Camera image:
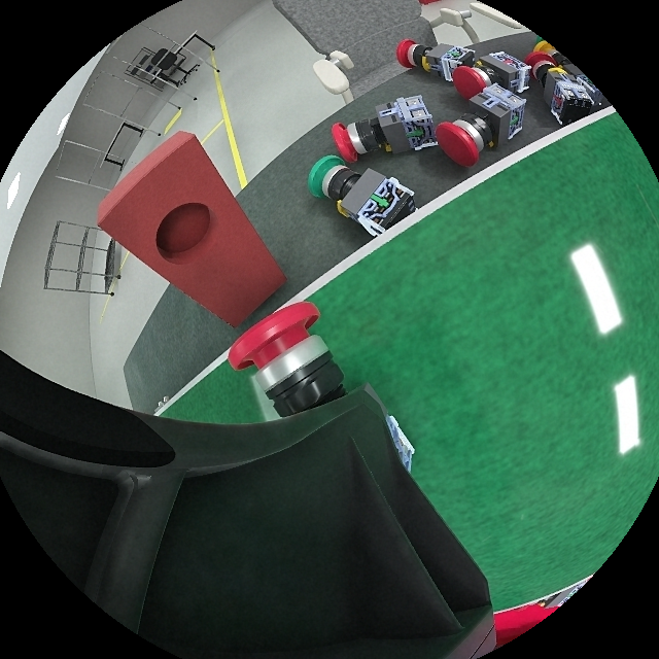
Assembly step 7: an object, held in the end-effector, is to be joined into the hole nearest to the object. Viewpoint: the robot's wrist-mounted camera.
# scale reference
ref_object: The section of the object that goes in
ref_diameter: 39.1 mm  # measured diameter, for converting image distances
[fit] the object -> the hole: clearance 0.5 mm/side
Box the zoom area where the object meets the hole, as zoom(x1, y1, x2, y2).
zoom(80, 140, 410, 470)
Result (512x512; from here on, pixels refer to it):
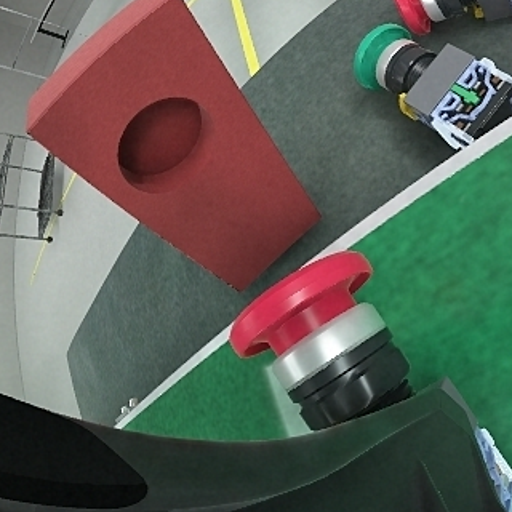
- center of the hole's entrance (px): [167, 147]
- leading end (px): [290, 288]
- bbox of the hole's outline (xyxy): [117, 97, 215, 193]
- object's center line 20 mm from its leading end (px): [335, 357]
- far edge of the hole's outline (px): [191, 179]
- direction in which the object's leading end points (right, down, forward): [-0.56, -0.82, 0.07]
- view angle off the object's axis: 77 degrees
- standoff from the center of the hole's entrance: 83.7 mm
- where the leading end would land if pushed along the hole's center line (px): [177, 145]
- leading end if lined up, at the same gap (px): [277, 294]

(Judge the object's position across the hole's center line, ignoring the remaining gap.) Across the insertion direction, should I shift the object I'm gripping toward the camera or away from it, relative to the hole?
I should shift it toward the camera.

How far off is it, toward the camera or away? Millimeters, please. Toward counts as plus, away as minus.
-1.8 mm

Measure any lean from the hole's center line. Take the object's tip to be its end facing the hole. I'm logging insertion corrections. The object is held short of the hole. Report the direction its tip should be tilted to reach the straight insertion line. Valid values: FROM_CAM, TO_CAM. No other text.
FROM_CAM

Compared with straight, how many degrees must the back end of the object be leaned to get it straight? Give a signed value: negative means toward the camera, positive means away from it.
-19°
